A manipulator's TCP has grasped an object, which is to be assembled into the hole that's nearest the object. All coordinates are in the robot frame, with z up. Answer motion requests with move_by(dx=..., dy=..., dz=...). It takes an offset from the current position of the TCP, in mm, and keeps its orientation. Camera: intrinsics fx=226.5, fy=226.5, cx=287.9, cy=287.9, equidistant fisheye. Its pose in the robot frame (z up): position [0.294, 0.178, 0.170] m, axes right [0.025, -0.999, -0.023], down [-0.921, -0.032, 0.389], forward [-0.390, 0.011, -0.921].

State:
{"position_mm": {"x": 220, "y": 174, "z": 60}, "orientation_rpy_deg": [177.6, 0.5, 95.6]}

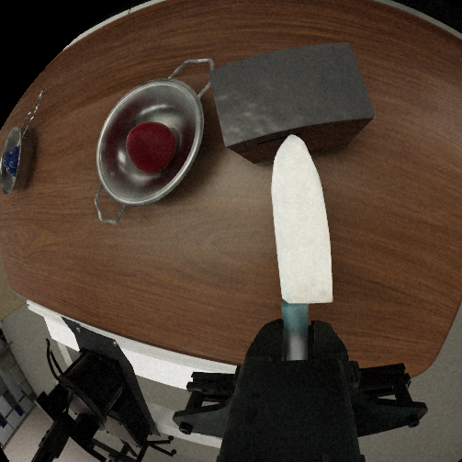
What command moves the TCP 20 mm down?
move_by(dx=0, dy=0, dz=-20)
